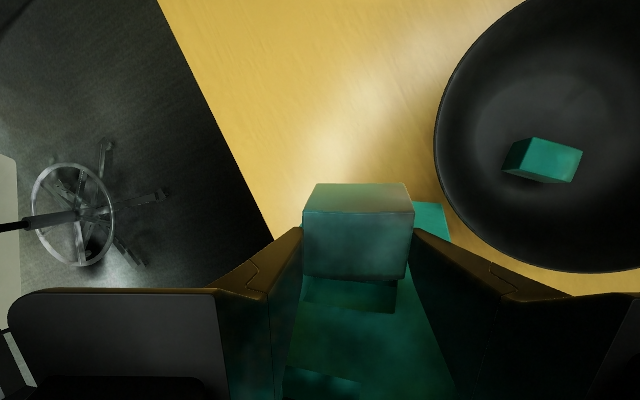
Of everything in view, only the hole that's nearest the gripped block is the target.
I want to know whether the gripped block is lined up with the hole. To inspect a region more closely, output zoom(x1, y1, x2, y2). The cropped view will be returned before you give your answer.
zoom(230, 130, 450, 350)
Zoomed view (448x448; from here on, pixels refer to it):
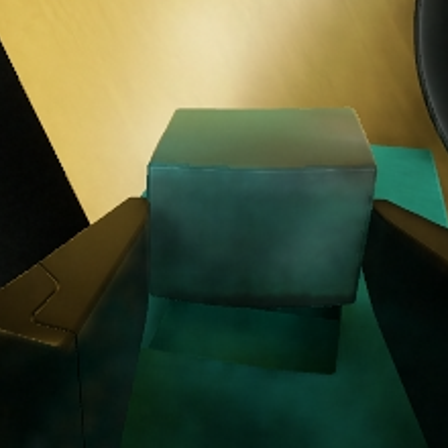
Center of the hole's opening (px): (239,301)
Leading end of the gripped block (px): (253,261)
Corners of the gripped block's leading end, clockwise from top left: (172,218), (337,227), (357,318), (150,304)
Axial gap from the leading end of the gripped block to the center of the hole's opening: 14.5 mm
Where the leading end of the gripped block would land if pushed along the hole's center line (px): (252,316)
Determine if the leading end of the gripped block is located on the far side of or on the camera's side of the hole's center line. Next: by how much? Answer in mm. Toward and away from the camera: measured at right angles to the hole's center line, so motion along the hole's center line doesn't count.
5.0 mm to the camera's side
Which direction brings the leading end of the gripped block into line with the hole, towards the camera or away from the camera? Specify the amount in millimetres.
5.0 mm away
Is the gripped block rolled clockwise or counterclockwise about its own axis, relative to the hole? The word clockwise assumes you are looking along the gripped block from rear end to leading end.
Counterclockwise
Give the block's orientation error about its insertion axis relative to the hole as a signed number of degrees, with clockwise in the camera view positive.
-9°
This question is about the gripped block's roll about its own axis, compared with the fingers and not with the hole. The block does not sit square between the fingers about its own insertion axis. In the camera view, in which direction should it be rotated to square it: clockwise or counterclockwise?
Counterclockwise
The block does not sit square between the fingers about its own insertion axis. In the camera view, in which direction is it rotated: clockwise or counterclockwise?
Clockwise
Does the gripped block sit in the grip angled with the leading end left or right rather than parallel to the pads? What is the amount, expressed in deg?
1° right
